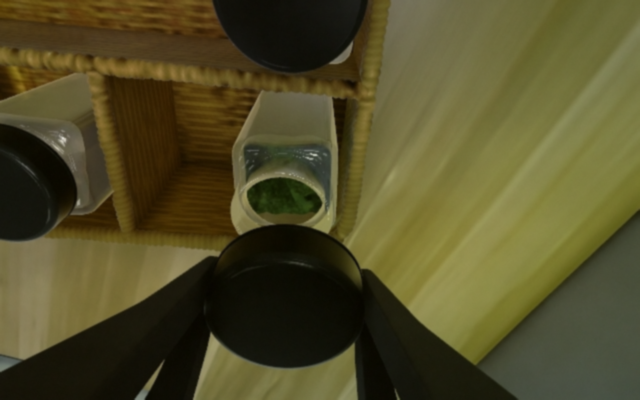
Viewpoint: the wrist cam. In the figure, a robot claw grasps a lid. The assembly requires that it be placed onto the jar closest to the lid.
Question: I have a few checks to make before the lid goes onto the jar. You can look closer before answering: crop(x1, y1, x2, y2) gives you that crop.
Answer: crop(170, 140, 430, 400)
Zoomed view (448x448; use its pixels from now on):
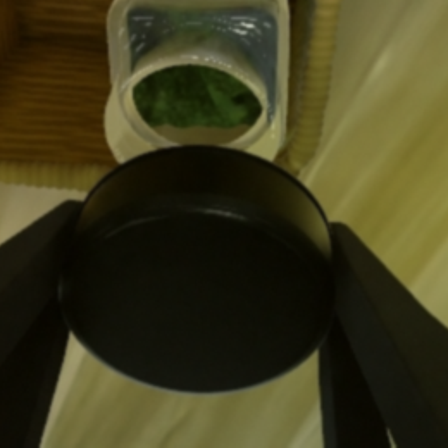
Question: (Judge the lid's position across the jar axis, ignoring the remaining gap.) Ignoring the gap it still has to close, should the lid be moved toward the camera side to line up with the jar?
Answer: Yes
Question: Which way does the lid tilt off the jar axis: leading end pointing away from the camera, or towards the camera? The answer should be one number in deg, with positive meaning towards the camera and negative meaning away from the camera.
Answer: 0
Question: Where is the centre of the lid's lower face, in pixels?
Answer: (204, 249)
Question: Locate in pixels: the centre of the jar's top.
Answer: (192, 132)
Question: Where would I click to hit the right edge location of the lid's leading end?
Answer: (329, 265)
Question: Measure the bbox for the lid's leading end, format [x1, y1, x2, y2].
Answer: [75, 143, 332, 336]
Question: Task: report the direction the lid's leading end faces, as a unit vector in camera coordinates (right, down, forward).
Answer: [0.01, -0.51, 0.86]
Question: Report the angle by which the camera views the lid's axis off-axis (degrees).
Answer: 44
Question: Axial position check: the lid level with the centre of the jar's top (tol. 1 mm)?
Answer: No
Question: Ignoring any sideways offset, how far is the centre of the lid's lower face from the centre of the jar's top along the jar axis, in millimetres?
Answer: 33 mm
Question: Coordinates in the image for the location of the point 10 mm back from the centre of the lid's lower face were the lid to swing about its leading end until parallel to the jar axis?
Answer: (199, 294)
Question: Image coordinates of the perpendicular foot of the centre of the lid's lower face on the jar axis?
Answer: (173, 239)
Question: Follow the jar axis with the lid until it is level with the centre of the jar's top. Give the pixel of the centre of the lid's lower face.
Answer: (216, 141)
